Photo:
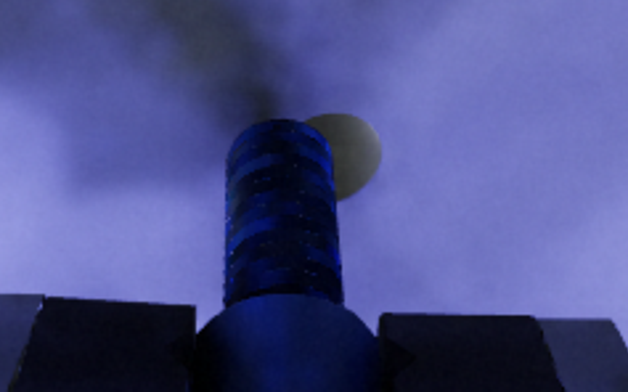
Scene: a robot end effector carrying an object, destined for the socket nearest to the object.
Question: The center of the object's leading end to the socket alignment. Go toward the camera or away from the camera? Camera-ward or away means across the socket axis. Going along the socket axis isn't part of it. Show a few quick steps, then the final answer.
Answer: Leading end at [279, 156], socket at [328, 160]
Gap along the axis ≈ 3.6 mm
Pushed straight in, it lands at [270, 127]
Its miss has a component of 49.8 px toward the camera
Scale that way ≈ 9.81 px/mm
Offset = 49.8 / 9.81 = 5.1 mm
So: Away
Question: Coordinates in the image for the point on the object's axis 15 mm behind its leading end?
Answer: [281, 304]
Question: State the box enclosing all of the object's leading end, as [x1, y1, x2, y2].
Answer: [226, 113, 332, 197]
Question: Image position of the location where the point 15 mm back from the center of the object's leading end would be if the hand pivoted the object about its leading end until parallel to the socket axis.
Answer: [322, 298]
